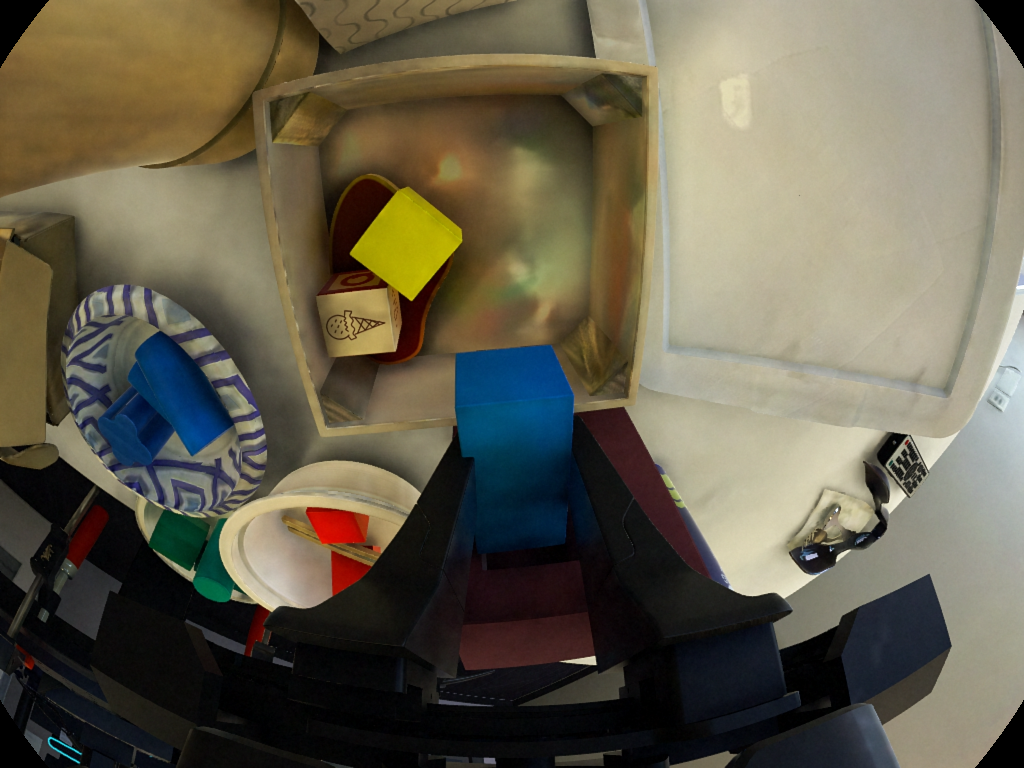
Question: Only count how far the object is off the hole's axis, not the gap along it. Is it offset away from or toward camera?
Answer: Away
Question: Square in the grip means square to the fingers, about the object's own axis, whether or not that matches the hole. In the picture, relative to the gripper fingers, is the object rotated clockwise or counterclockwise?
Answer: It's rotated counterclockwise.
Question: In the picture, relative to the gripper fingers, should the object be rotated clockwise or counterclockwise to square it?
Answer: It should be rotated clockwise.
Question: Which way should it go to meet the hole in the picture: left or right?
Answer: Right
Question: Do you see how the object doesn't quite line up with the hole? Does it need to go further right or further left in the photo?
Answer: It needs to go further right.
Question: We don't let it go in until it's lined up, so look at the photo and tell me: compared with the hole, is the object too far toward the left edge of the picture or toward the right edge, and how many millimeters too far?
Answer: Toward the left edge, 4 mm
